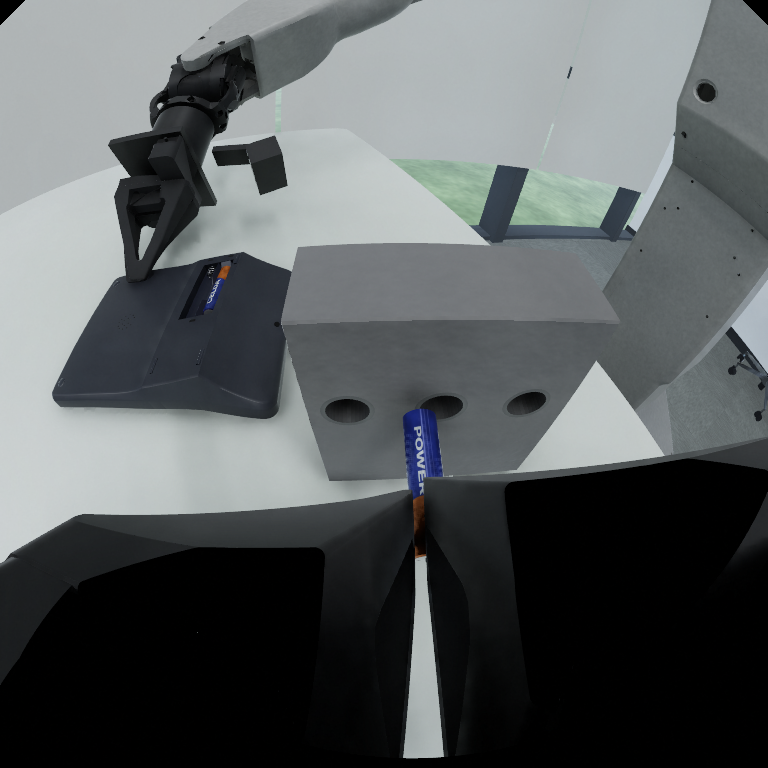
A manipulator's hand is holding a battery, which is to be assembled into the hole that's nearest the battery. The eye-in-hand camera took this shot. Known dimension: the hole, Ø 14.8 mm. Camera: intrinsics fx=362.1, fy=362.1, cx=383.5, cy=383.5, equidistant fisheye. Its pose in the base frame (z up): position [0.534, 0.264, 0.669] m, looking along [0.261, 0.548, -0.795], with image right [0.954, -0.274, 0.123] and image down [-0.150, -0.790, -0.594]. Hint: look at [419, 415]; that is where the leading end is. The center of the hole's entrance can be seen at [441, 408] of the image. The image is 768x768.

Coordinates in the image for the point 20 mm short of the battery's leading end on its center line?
[425, 475]
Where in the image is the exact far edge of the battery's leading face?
[420, 423]
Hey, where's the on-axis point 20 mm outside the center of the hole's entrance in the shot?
[449, 462]
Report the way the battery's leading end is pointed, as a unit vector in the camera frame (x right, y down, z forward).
[-0.04, -0.80, 0.60]
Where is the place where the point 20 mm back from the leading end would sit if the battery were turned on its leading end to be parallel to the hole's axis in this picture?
[426, 476]
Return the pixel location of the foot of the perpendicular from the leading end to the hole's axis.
[443, 424]
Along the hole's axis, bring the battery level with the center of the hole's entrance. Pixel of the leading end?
[417, 398]
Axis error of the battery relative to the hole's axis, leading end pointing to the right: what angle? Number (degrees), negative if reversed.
1
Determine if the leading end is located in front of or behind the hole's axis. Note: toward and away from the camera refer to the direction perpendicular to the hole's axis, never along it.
in front
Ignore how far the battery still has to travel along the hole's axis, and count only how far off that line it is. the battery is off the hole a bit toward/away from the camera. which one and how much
toward, 7.7 mm
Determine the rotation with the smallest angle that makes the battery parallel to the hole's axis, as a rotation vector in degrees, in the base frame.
[0, 0, 1]
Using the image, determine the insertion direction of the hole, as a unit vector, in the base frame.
[0.23, 0.97, 0.00]
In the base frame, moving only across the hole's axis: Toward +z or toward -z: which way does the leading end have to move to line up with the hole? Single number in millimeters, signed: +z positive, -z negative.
-5.1
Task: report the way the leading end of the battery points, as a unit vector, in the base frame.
[0.24, 0.97, -0.01]
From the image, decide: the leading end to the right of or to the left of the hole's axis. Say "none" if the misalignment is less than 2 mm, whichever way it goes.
left
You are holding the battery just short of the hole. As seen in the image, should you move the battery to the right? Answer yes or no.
Yes
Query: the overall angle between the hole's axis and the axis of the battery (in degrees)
1 degree
